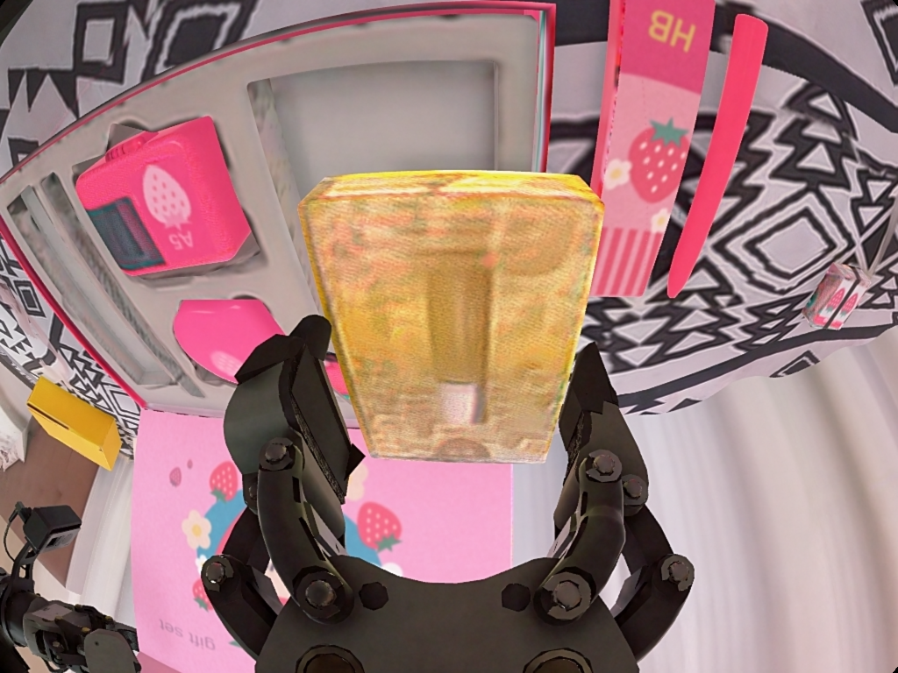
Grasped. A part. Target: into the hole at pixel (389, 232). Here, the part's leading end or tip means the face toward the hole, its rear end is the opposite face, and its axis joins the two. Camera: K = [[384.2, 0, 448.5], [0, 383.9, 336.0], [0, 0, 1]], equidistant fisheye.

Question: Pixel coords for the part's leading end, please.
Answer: [456, 329]

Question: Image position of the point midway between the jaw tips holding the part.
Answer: [455, 355]

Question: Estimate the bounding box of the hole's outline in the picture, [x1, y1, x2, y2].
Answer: [244, 52, 504, 343]

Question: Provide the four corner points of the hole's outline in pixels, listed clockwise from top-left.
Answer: [244, 83], [504, 52], [492, 343], [330, 343]

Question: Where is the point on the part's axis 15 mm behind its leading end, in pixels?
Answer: [455, 356]

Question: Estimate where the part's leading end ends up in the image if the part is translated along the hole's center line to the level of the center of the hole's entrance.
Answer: [457, 285]

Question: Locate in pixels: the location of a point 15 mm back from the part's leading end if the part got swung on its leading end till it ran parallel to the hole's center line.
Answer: [455, 360]

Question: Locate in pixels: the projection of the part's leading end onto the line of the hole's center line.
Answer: [378, 273]

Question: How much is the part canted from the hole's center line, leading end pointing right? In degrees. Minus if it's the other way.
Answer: 1

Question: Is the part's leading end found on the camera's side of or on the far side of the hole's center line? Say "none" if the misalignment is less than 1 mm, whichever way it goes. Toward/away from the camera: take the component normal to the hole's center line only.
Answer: far side

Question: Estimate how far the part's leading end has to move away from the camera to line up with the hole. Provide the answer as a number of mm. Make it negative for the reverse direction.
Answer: -23

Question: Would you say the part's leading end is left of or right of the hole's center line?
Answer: right

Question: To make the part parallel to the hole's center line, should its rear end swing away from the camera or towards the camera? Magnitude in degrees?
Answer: 9 degrees away

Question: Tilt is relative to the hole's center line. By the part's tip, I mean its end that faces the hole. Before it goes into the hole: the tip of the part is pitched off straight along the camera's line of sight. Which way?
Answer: Away from the lens

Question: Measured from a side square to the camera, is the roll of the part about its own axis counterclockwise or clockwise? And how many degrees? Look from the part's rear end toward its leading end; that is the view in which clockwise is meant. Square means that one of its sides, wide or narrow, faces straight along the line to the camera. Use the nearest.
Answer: 2 degrees counterclockwise

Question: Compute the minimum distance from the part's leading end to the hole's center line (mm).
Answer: 37

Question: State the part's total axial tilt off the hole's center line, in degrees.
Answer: 9
